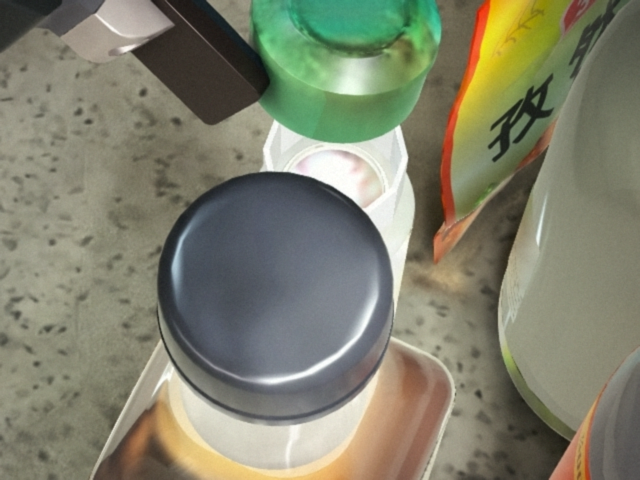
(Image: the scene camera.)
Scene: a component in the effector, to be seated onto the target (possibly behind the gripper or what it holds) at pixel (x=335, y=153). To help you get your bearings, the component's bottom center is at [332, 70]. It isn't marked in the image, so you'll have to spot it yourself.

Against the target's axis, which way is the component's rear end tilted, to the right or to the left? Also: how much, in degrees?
right, 7 degrees
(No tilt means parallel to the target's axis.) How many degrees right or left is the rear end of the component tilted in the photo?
7° right.
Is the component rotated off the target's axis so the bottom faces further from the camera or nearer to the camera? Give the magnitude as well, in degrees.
nearer, 8 degrees
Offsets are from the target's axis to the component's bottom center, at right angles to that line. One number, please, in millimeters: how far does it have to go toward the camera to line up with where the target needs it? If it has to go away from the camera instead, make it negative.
+6.2 mm
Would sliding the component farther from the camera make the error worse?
Yes
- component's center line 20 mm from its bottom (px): [348, 13]
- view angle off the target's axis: 26 degrees
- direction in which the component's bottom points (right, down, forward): [-0.16, 0.50, 0.85]
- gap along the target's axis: 28.5 mm
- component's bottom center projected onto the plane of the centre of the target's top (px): [329, 129]
